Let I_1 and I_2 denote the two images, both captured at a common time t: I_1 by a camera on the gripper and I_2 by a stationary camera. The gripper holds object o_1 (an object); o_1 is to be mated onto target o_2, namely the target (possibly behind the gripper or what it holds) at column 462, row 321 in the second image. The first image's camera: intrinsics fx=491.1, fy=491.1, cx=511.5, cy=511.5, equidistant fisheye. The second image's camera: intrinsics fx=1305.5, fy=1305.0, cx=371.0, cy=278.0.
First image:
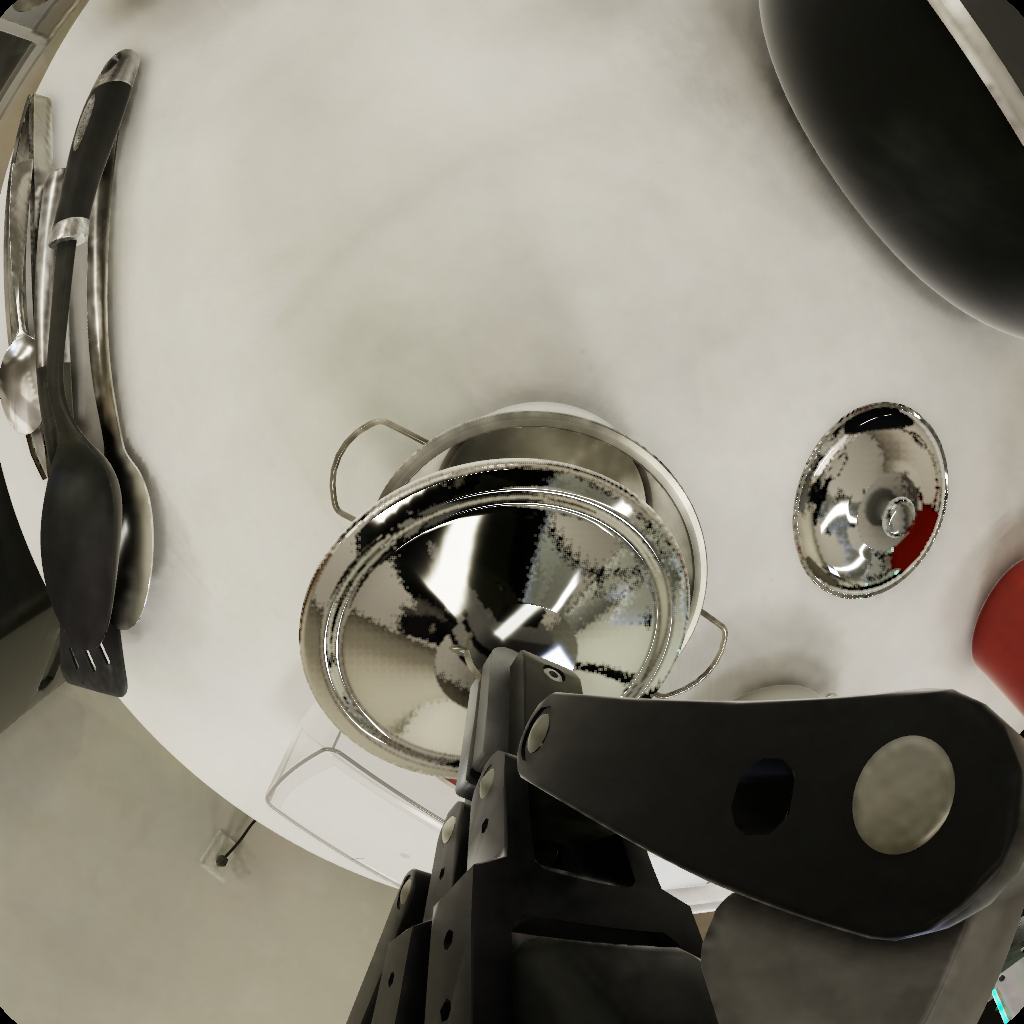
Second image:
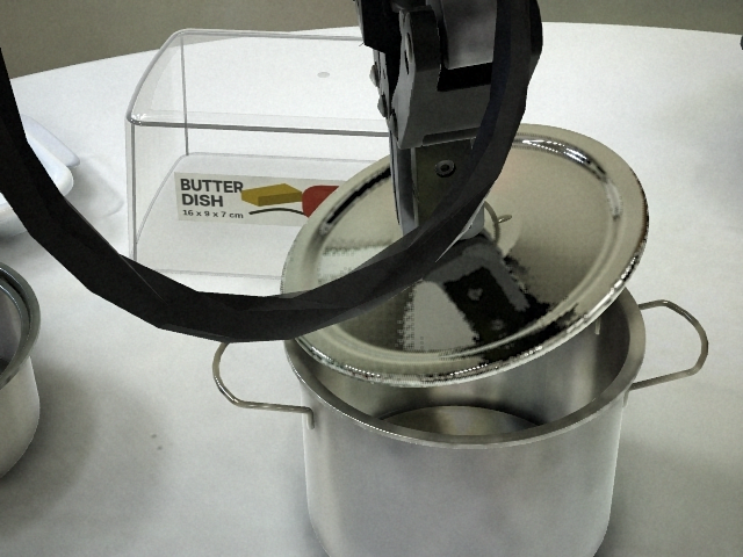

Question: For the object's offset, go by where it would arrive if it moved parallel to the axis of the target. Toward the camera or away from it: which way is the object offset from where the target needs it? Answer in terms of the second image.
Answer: Away

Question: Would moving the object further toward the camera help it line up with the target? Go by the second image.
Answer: Yes

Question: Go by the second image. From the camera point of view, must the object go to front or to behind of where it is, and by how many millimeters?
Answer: To front, 11 mm

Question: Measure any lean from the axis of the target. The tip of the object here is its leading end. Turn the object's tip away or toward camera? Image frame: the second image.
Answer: toward

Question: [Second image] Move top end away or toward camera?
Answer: away

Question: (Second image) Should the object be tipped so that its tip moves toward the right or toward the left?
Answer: Its tip should move toward the left.

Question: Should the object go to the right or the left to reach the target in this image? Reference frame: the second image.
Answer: The right

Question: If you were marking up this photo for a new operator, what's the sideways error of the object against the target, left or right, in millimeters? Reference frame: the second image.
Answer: Left, 1 mm
